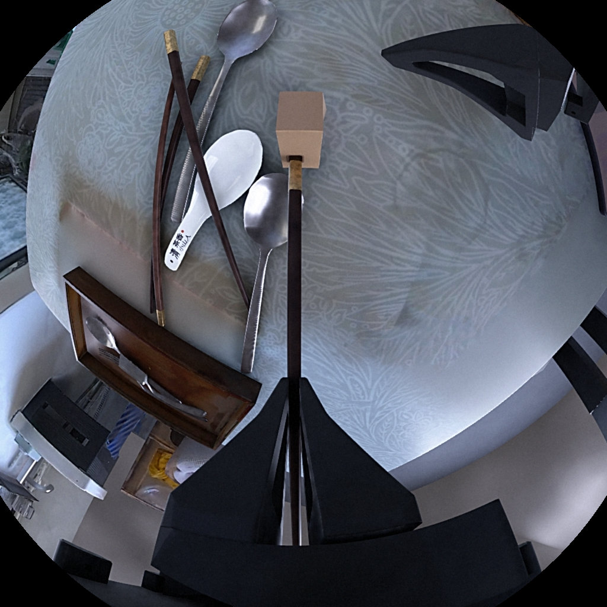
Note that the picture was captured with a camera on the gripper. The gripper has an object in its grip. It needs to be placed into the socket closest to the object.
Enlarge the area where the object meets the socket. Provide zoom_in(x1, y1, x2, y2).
zoom_in(240, 110, 340, 210)
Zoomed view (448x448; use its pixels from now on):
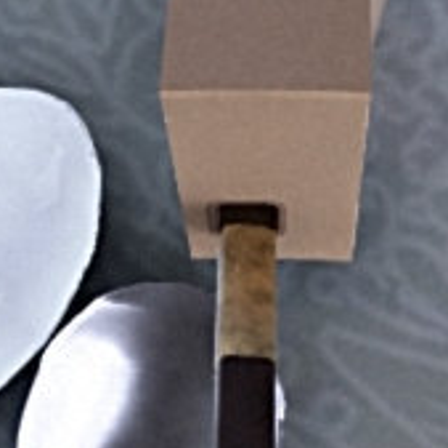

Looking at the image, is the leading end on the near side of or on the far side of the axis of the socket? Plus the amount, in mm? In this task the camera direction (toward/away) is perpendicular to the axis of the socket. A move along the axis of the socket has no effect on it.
0.3 mm to the far side

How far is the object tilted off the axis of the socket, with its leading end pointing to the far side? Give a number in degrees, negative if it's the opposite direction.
13

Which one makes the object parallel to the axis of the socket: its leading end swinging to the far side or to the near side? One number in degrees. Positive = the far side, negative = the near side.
-13

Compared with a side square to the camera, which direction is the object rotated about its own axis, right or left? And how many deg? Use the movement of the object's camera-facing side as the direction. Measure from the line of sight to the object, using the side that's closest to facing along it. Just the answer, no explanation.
7 degrees right

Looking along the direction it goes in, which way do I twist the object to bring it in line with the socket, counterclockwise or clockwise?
Twist it 10° counterclockwise.
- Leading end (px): (247, 237)
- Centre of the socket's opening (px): (246, 219)
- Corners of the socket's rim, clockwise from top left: (211, 203), (279, 203), (280, 234), (215, 234)
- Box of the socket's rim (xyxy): [211, 203, 280, 234]
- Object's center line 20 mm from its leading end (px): (245, 358)
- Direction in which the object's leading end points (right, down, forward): [0.00, -0.99, 0.16]
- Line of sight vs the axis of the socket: 61 degrees
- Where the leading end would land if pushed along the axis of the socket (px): (248, 220)
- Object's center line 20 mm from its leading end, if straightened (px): (241, 376)
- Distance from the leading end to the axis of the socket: 0.3 mm
